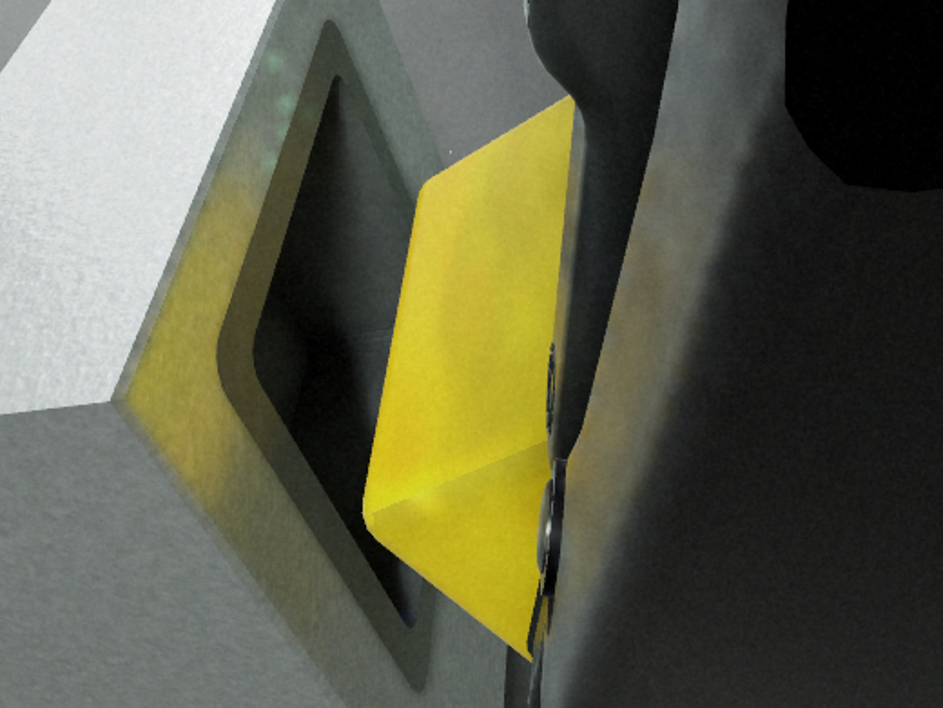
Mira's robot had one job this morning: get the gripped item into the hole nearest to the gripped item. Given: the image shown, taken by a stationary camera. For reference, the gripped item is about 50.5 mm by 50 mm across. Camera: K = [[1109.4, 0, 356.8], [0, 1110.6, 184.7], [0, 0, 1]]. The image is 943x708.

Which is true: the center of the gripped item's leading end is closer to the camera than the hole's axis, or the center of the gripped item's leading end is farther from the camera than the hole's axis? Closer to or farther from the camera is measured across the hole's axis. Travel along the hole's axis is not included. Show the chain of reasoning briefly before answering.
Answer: Leading end at [528, 460], hole at [374, 342]
Gap along the axis ≈ 19.6 mm
Pushed straight in, it lands at [366, 474]
Its miss has a component of 22.2 px closer to the camera
Scale that way ≈ 2.87 px/mm
Offset = 22.2 / 2.87 = 7.7 mm
Final answer: closer
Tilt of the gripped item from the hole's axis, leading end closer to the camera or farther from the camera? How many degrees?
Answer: 16° farther
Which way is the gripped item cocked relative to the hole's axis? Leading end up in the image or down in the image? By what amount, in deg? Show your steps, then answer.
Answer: Leading end at [528, 460]
10 mm back along its center line: [603, 429]
If it were straight, that would be at [617, 452]
The difference has a component of 25.5 px up in the image
At about 9.51 px/mm, that's 25.5 / 9.51 = 2.7 mm
Its tail end leans asin(2.7 / 10) = 16° that way, so its leading end points down in the image
Final answer: 16° down
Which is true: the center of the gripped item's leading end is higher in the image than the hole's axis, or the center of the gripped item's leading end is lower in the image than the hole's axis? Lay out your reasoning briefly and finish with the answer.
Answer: Leading end at [528, 460], hole at [374, 342]
Gap along the axis ≈ 19.6 mm
Pushed straight in, it lands at [366, 474]
Its miss has a component of 129.8 px down in the image
Scale that way ≈ 8.31 px/mm
Offset = 129.8 / 8.31 = 15.6 mm
Final answer: lower
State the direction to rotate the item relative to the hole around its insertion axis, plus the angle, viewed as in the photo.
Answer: counterclockwise, 2°
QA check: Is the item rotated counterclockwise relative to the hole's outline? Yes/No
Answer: No
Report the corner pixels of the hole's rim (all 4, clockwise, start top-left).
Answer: [337, 64], [453, 331], [414, 640], [246, 361]
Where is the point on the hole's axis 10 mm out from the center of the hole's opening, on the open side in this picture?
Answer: [449, 333]
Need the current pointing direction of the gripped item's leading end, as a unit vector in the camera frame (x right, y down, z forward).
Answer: [-0.73, 0.46, 0.51]
